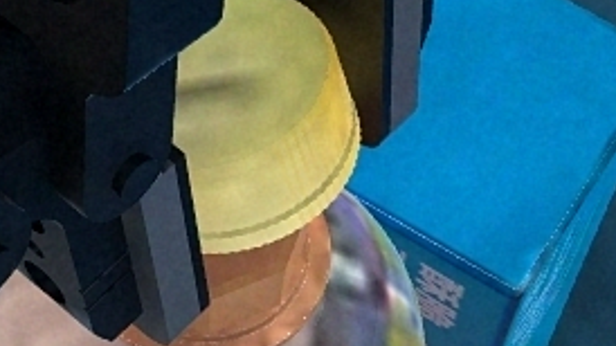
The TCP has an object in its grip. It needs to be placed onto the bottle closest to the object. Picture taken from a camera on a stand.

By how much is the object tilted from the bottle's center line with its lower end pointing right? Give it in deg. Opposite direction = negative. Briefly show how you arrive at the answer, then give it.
Lower end at (233, 152)
10 mm back along its center line: (214, 95)
If it were straight, that would be at (237, 110)
The difference has a component of 24.0 px left
At about 8.86 px/mm, that's 24.0 / 8.86 = 2.7 mm
Its top leans asin(2.7 / 10) = 16° that way, so its lower end points right
=> 16

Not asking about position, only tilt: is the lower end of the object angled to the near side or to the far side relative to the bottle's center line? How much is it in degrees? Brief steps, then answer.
Lower end at (233, 152)
10 mm back along its center line: (214, 95)
If it were straight, that would be at (237, 110)
The difference has a component of 15.7 px to the far side
At about 7.67 px/mm, that's 15.7 / 7.67 = 2.0 mm
Its top leans asin(2.0 / 10) = 12° that way, so its lower end points to the near side
=> 12 deg to the near side

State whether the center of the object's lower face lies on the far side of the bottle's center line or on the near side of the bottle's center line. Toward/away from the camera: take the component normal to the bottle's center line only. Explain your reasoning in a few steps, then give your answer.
Lower end at (233, 152), bottle at (207, 204)
Gap along the axis ≈ 7.8 mm
Pushed straight on, it lands at (230, 183)
Its miss has a component of 22.5 px to the far side
Scale that way ≈ 7.39 px/mm
Offset = 22.5 / 7.39 = 3.0 mm
=> Far side
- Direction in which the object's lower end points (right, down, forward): [0.17, 0.62, 0.76]
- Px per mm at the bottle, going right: 8.4
